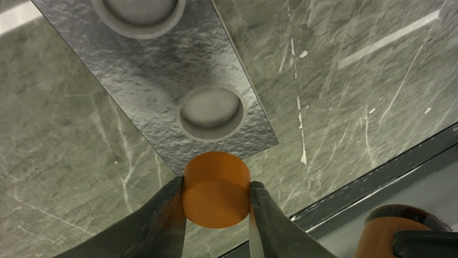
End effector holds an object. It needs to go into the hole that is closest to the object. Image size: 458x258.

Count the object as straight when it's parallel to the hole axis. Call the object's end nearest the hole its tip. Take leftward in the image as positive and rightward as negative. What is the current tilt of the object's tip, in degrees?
-8°
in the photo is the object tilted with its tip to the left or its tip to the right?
right
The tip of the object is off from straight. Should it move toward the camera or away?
toward
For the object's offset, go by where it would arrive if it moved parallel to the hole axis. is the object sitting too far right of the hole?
no
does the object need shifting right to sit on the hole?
yes
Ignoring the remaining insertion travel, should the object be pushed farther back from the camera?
No.
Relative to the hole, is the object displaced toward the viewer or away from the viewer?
Away from the viewer
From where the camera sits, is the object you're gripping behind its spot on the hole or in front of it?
Behind
